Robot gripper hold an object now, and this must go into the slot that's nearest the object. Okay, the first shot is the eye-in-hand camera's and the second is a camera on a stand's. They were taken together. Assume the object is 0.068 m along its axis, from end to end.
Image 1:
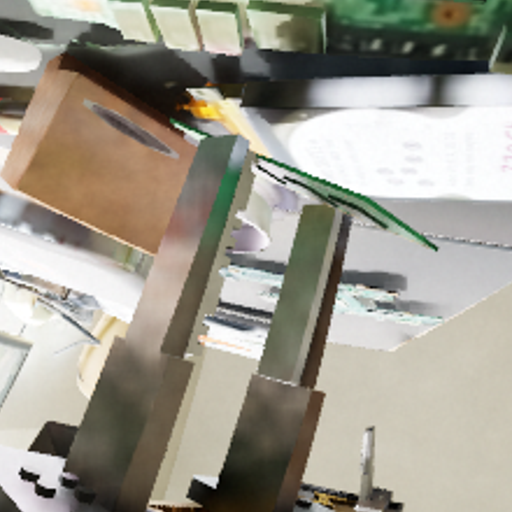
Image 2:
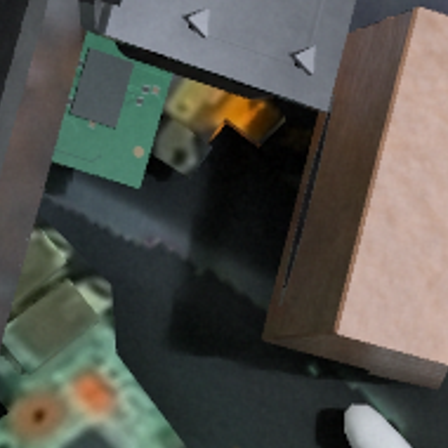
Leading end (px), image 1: (210, 145)
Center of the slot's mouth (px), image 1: (133, 130)
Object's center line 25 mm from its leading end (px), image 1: (266, 169)
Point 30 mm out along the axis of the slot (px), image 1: (183, 147)
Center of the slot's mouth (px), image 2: (307, 199)
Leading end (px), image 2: (163, 103)
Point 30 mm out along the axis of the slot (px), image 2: (138, 149)
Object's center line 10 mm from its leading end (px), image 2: (107, 85)
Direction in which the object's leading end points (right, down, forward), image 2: [0.84, 0.30, 0.45]
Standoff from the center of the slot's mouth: 27 mm
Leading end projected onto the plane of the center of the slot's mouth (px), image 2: (311, 148)
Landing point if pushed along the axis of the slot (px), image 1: (163, 130)
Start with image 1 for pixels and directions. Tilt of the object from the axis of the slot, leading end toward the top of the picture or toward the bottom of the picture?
Up
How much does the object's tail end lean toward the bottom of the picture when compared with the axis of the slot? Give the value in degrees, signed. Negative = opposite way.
4
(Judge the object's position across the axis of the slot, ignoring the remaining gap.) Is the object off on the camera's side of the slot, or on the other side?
the other side
